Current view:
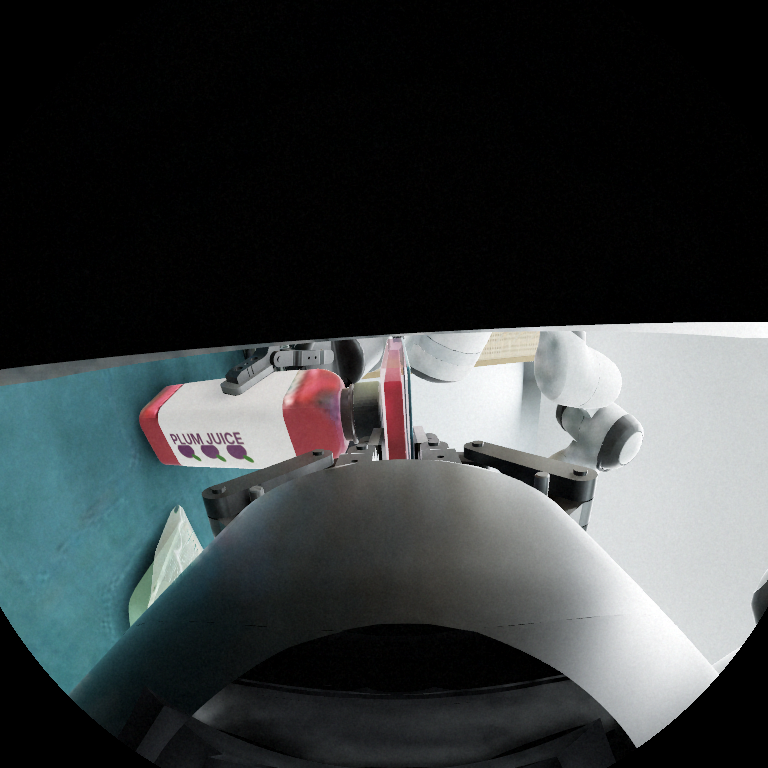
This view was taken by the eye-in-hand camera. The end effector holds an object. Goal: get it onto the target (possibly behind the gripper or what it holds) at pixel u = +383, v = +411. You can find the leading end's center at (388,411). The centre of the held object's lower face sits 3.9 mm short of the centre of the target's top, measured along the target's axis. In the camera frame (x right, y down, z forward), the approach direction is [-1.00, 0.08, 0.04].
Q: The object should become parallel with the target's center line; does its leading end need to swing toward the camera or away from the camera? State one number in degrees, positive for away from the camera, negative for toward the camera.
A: 0

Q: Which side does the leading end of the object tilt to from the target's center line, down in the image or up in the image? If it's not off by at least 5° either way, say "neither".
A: neither

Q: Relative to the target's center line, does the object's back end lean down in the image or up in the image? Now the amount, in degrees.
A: down, 1°

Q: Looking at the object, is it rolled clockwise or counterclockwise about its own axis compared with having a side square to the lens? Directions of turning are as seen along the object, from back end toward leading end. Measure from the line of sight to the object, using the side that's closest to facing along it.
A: counterclockwise

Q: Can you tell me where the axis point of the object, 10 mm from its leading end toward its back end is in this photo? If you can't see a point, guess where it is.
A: (403,410)

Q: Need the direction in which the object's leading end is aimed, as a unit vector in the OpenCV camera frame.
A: [-1.00, 0.06, 0.05]

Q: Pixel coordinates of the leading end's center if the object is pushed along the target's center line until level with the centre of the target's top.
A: (383,412)

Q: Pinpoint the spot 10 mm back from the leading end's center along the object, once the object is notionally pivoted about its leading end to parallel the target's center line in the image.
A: (403,410)
